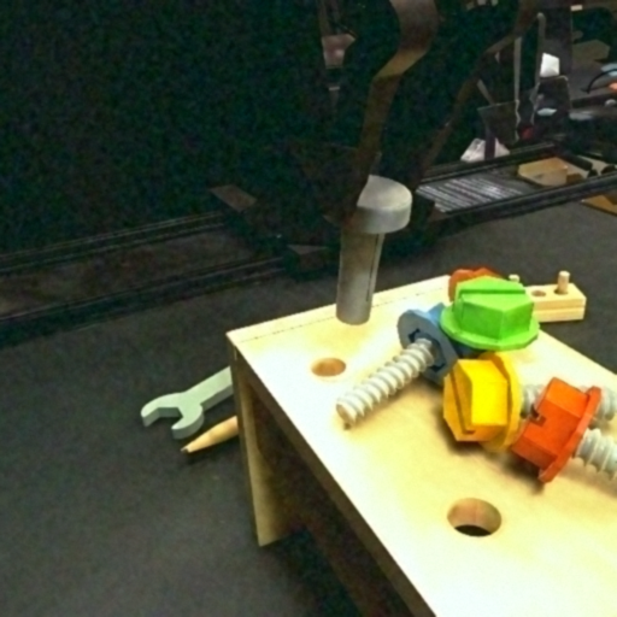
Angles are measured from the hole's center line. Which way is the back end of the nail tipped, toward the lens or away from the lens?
Toward the lens
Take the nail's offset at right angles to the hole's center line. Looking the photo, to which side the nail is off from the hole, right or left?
Right
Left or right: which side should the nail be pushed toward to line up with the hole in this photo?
left
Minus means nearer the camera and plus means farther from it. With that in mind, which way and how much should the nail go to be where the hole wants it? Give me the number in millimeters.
-1.5 mm
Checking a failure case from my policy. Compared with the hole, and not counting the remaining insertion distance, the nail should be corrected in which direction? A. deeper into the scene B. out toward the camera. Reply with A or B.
B
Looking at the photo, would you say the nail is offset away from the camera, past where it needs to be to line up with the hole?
Yes
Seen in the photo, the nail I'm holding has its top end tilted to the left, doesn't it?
No
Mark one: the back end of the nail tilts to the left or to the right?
right
